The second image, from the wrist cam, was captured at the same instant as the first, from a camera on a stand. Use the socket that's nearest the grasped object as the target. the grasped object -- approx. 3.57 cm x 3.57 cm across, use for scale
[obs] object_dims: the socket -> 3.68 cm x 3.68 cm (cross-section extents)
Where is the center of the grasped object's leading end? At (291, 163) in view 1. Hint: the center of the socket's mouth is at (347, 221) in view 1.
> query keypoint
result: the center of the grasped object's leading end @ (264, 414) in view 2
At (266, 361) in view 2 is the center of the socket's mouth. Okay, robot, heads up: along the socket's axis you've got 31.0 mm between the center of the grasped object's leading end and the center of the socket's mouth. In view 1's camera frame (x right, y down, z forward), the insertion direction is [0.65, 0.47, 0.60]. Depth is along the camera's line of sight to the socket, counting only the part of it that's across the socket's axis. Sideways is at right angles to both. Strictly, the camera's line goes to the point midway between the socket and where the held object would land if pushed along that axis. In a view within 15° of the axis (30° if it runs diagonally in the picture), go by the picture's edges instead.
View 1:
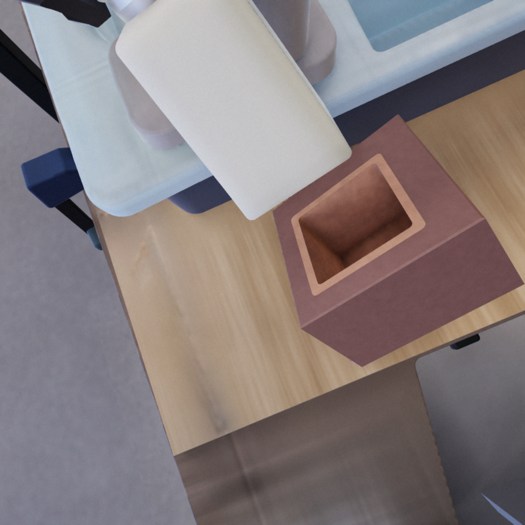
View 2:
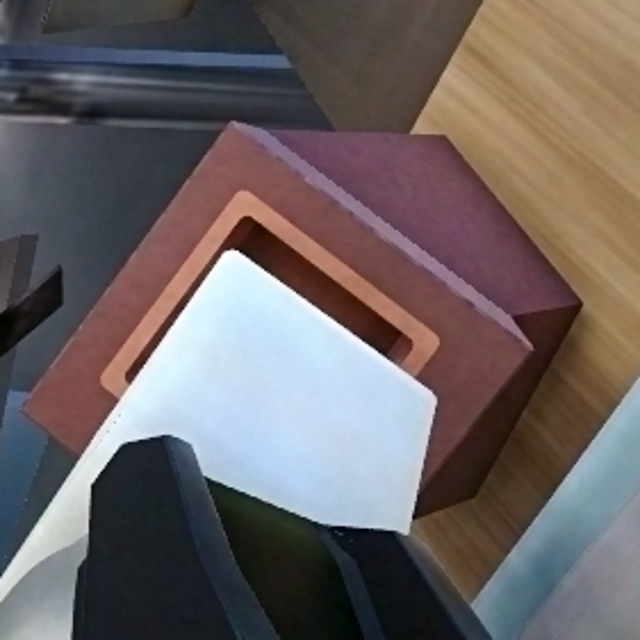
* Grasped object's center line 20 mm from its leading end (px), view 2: (238, 471)
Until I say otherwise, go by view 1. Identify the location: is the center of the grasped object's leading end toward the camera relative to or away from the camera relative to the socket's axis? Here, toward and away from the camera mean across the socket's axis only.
Away
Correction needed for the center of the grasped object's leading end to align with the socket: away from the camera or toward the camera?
Toward
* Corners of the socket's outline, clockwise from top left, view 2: (245, 211), (417, 343), (287, 510), (120, 379)
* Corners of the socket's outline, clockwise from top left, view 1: (297, 218), (374, 161), (414, 224), (318, 285)
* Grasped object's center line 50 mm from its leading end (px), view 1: (183, 18)
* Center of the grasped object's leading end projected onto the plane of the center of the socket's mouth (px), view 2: (288, 372)
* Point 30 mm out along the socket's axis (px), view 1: (297, 170)
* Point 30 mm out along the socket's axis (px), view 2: (239, 399)
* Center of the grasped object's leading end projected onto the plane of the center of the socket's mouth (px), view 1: (342, 215)
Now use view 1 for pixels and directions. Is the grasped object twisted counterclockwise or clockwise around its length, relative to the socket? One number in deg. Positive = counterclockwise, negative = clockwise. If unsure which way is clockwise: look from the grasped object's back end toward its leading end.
1
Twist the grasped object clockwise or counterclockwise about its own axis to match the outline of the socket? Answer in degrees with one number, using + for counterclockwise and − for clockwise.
-1
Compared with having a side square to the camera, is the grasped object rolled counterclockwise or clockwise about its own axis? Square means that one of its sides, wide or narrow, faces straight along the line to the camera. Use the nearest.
Clockwise
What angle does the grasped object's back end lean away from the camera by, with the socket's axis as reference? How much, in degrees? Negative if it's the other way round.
1
